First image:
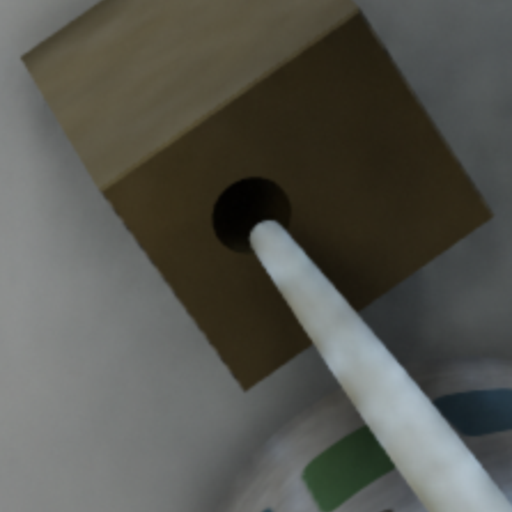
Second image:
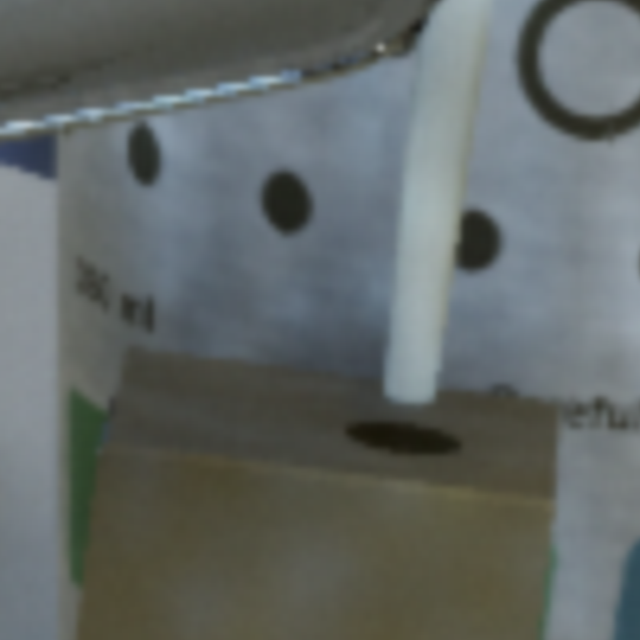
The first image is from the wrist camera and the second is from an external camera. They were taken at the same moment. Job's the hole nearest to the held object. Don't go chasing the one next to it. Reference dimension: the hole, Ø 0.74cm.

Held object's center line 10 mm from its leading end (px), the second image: (426, 247)
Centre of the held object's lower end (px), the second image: (408, 399)
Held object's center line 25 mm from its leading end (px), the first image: (341, 337)
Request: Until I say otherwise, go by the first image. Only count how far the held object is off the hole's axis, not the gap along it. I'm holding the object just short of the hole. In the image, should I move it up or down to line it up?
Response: up
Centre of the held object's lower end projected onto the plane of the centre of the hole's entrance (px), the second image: (403, 432)
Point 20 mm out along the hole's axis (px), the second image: (442, 133)
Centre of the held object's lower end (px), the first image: (266, 236)
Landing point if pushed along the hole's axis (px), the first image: (260, 228)
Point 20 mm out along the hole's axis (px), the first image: (308, 293)
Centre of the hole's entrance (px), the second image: (403, 438)
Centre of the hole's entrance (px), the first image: (251, 215)
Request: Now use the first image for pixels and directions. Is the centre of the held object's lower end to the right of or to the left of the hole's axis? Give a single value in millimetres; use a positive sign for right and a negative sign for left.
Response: +1
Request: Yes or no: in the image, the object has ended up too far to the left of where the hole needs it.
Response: No
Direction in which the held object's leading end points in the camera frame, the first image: [-0.28, -0.29, 0.92]
